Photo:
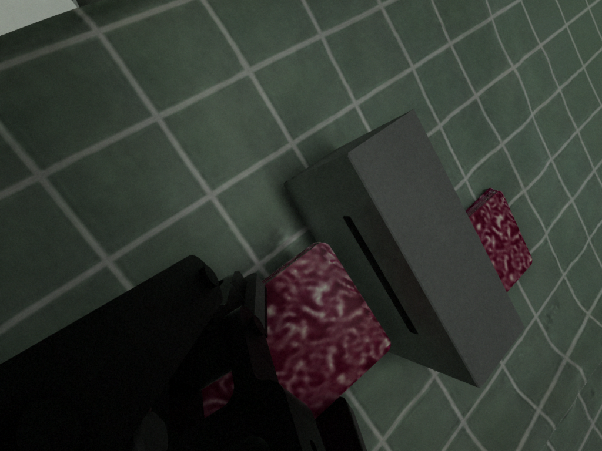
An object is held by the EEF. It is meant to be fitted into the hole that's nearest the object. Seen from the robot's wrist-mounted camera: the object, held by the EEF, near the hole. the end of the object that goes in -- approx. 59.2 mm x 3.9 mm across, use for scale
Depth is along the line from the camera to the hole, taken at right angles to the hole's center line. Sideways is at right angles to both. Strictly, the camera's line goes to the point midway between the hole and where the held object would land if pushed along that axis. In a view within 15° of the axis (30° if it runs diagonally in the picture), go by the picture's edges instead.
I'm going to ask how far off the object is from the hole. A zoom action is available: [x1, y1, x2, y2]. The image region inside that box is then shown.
[230, 150, 460, 380]
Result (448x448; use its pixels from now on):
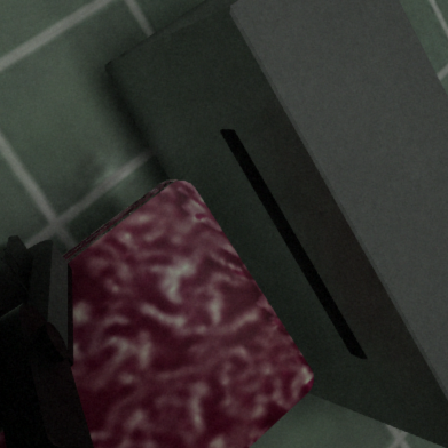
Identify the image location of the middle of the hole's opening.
(295, 248)
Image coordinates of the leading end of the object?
(253, 280)
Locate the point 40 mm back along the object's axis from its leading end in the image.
(104, 403)
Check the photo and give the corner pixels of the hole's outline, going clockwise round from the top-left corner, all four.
(218, 130), (232, 127), (368, 360), (351, 354)
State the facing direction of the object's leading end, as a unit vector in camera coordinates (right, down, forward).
[0.79, -0.57, 0.24]
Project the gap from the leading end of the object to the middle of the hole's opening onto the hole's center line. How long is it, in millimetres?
10.1 mm
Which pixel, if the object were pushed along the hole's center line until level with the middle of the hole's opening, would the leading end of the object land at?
(284, 252)
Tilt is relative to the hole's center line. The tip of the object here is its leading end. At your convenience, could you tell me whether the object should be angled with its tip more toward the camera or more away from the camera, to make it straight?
Away
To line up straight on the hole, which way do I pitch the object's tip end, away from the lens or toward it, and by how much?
Away from the lens, 9°
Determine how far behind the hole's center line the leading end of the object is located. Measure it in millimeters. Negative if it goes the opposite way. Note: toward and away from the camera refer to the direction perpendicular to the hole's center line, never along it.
5.2
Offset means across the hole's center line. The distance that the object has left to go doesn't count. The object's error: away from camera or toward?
Away from the camera.
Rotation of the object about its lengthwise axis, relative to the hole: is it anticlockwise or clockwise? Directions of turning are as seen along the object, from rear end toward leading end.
clockwise
